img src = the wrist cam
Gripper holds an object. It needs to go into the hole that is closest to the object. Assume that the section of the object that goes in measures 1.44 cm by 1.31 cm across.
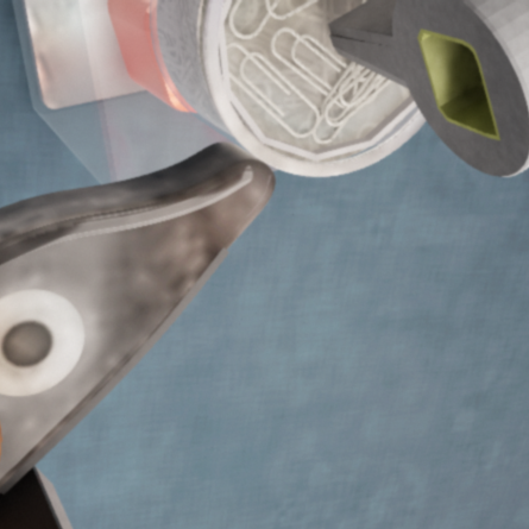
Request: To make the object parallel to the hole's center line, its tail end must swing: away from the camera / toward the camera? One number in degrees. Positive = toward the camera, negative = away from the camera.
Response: 0

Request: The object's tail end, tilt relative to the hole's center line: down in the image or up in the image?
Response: Down

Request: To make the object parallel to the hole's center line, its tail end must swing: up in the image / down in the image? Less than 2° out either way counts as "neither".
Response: Up

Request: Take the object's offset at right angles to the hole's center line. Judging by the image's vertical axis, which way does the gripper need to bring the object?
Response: Down

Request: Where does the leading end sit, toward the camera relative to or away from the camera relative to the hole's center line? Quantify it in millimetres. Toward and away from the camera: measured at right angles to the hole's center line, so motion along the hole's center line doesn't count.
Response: Toward, 8 mm

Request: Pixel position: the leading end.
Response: (257, 160)

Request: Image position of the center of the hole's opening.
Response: (457, 83)

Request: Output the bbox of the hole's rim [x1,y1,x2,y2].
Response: [418, 31, 497, 137]

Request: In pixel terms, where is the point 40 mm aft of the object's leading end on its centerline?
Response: (41, 316)

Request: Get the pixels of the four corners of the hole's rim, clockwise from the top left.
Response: (418, 31), (474, 47), (497, 137), (442, 115)

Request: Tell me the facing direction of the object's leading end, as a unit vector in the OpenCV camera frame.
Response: [0.80, -0.59, 0.10]

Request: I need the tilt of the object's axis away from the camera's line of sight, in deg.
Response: 76°

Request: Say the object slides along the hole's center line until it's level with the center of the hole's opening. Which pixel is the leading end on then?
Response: (460, 40)
